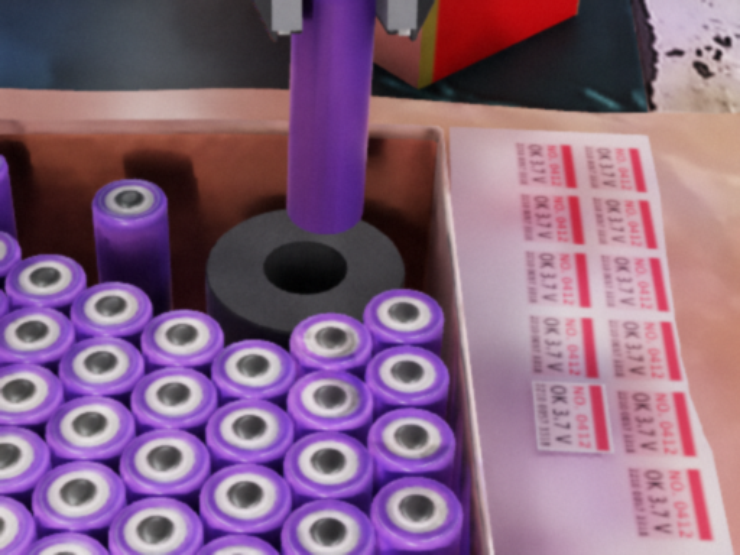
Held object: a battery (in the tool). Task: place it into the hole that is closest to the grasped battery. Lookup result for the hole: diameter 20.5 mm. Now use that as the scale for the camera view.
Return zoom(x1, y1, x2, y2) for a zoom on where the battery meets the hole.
zoom(110, 0, 570, 460)
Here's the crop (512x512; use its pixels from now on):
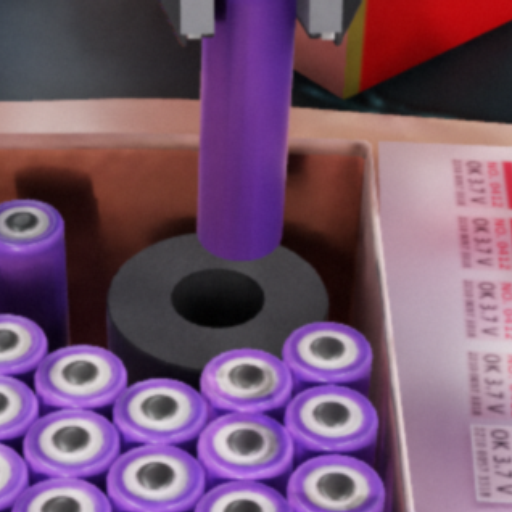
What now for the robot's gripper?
Shift the battery 4.3 mm to the left and 1.9 mm further from the camera. Then slide it straight in.
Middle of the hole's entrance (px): x=217, y=297
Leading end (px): x=239, y=237
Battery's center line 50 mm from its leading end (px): x=248, y=31
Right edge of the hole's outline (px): x=265, y=298
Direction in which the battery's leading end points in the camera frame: [-0.06, 0.78, 0.63]
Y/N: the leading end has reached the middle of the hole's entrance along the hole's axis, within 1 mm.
No
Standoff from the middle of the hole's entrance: 18.2 mm
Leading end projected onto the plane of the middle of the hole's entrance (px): x=237, y=303
